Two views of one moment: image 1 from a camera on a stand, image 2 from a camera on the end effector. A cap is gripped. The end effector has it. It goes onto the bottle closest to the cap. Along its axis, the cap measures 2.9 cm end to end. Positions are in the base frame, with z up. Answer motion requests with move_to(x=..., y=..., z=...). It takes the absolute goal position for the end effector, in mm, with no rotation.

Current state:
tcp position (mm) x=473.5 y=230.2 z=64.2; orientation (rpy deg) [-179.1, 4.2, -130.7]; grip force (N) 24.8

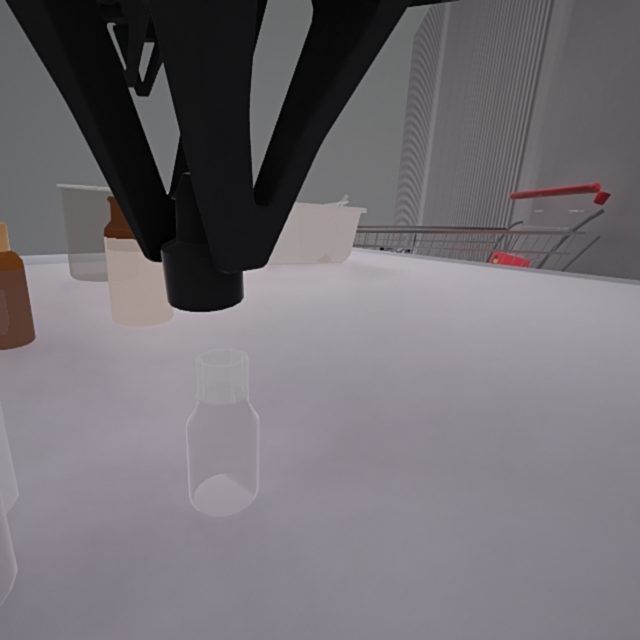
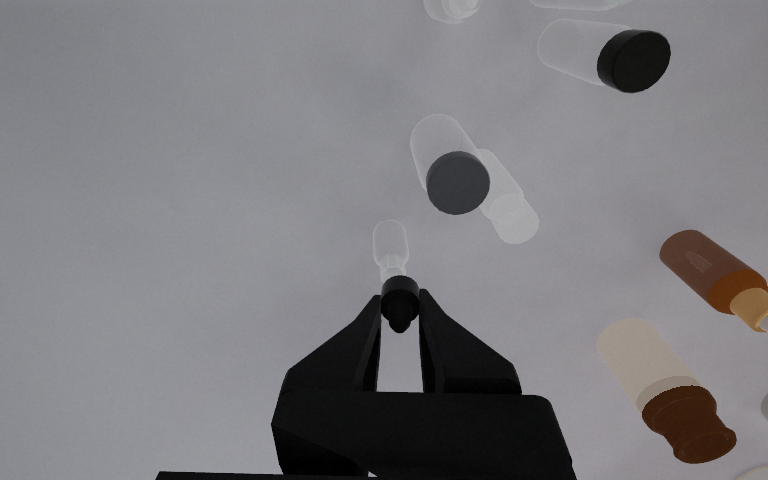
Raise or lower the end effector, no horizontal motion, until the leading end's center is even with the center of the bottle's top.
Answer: move_to(x=473.5, y=230.2, z=47.9)
